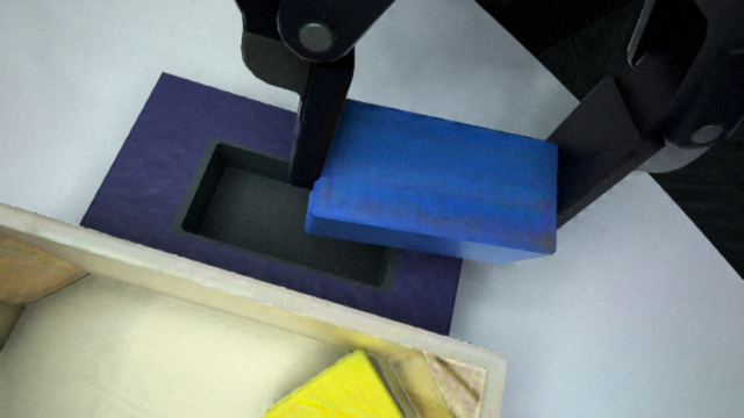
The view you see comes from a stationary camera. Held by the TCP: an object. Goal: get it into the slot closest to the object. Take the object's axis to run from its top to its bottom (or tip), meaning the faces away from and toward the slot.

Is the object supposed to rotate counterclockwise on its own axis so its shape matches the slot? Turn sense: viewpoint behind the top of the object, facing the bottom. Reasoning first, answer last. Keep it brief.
Across its bottom, its midline runs from (311, 183) to (505, 217)
Matched to the slot, that would run from (314, 168) to (503, 231)
So it's rolled about 9° counterclockwise
Answer: no

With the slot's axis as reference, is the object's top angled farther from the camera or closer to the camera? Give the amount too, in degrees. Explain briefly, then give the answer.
Bottom at (411, 201)
20 mm back along its center line: (434, 183)
If it were straight, that would be at (430, 172)
The difference has a component of 9.0 px closer to the camera
At about 3.53 px/mm, that's 9.0 / 3.53 = 2.5 mm
Its top leans asin(2.5 / 20) = 7° that way, so its bottom points farther from the camera
Answer: closer, 7°

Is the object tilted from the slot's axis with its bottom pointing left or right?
left

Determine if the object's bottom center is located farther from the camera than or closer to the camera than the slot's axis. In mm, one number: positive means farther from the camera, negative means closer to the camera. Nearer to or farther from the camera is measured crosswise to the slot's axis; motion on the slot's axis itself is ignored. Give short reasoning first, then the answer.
Bottom at (411, 201), slot at (297, 212)
Gap along the axis ≈ 8.0 mm
Pushed straight in, it lands at (405, 210)
Its miss has a component of 34.7 px farther from the camera
Scale that way ≈ 3.06 px/mm
Offset = 34.7 / 3.06 = 11.3 mm
Answer: 11.3
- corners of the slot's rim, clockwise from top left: (218, 141), (404, 197), (382, 288), (178, 229)
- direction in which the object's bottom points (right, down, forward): [-0.20, 0.20, 0.96]
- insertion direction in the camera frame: [-0.15, 0.35, 0.93]
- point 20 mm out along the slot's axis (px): (296, 186)
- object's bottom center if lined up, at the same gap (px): (297, 203)
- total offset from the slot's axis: 33.2 mm
